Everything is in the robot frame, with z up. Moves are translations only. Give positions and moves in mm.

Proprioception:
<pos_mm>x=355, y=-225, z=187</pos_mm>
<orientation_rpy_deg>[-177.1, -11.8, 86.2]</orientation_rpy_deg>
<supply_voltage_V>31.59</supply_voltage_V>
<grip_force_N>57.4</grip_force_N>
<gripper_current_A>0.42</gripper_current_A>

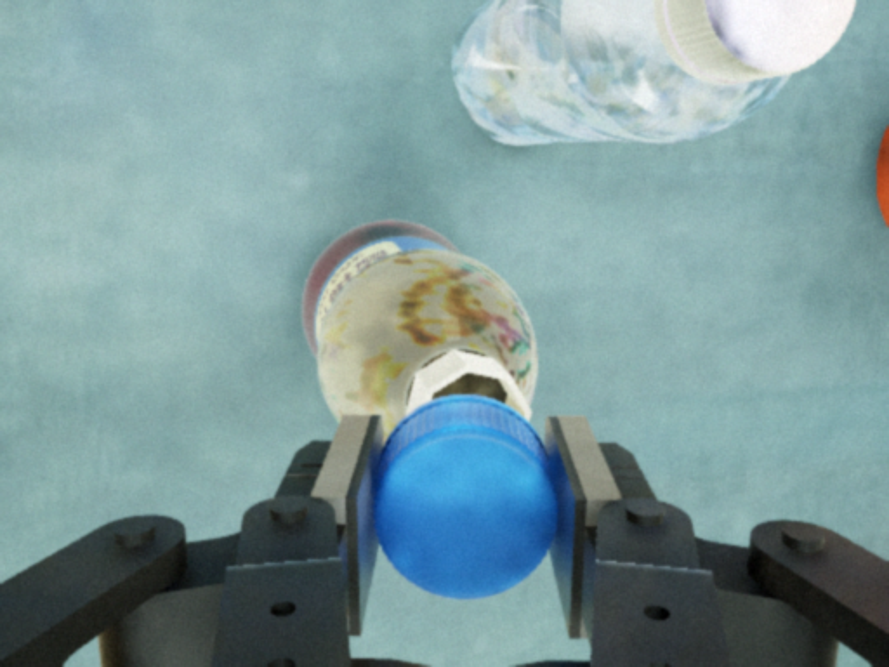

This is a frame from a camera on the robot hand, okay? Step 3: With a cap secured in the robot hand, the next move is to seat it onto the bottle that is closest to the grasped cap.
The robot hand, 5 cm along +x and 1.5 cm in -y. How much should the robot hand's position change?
x=50, y=-15, z=0
